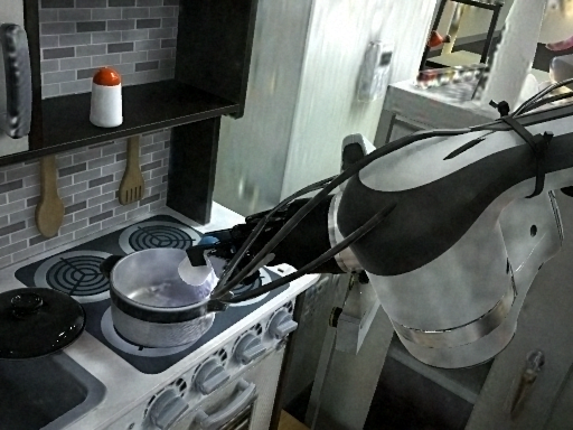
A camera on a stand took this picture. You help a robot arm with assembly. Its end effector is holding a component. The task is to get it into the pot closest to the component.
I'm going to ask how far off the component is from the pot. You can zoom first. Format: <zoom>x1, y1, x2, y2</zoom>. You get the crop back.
<zoom>80, 180, 310, 410</zoom>
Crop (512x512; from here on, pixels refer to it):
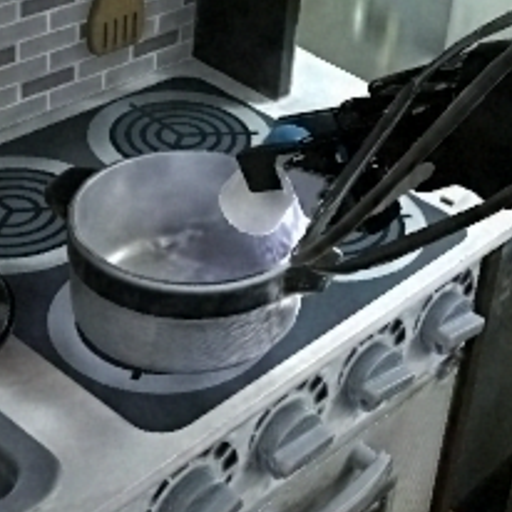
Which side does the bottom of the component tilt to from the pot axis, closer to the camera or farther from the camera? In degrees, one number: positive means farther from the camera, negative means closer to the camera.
+16
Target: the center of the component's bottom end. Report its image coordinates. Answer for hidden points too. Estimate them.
(248, 209)
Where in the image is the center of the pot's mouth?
(193, 212)
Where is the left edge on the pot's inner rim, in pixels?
(76, 204)
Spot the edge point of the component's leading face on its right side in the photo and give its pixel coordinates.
(278, 219)
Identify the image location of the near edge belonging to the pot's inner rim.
(185, 281)
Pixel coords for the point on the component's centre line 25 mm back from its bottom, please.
(270, 180)
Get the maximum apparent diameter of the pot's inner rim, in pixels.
231
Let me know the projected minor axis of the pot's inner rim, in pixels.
129
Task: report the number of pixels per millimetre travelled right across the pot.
2.0
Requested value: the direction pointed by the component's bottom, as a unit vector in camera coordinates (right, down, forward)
[-0.52, 0.63, 0.57]
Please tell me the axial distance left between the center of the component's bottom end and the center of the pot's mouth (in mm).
8.4
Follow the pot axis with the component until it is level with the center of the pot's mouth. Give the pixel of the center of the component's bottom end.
(247, 223)
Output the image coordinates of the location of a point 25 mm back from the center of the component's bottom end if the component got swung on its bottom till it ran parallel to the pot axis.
(252, 167)
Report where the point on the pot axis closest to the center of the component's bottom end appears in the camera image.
(194, 198)
